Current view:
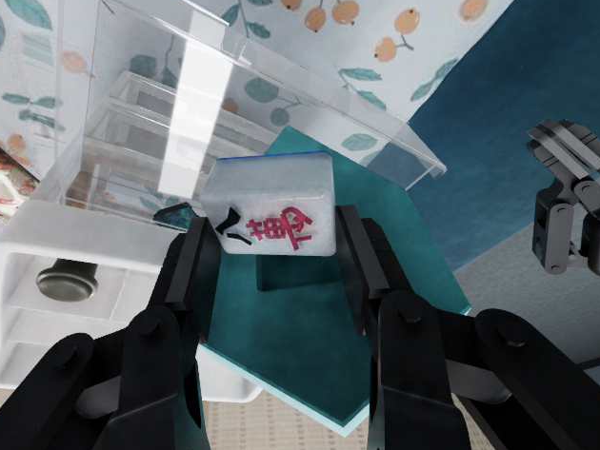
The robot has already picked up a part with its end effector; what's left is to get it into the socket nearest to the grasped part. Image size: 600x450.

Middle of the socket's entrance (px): (311, 255)
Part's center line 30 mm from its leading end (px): (265, 179)
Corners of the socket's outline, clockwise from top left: (255, 239), (360, 222), (380, 275), (256, 292)
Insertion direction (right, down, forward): [0.22, 0.70, 0.68]
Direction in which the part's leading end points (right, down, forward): [0.22, 0.73, 0.65]
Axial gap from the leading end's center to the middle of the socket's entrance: 13.2 mm
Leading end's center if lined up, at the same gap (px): (308, 237)
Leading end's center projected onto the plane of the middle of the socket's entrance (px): (286, 252)
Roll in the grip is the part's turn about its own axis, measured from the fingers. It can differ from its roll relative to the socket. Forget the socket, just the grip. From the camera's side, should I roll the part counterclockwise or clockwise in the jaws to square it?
counterclockwise
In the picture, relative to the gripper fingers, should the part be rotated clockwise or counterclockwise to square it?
It should be rotated counterclockwise.
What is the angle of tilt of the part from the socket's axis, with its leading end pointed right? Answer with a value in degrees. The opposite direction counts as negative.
0
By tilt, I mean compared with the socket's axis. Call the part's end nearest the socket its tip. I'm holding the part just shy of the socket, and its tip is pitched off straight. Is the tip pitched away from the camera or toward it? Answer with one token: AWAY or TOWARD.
TOWARD
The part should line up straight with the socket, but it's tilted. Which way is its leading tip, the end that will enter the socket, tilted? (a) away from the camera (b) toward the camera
b
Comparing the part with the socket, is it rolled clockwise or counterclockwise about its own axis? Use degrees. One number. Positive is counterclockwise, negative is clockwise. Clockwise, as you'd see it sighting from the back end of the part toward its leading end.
-12
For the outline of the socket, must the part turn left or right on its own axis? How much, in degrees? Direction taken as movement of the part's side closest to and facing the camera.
Right, 12°
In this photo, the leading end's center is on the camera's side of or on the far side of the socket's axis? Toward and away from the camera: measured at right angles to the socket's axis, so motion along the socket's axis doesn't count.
Far side
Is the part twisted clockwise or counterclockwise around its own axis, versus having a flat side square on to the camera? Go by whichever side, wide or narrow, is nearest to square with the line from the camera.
Clockwise
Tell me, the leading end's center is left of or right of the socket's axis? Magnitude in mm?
Left, 10.2 mm
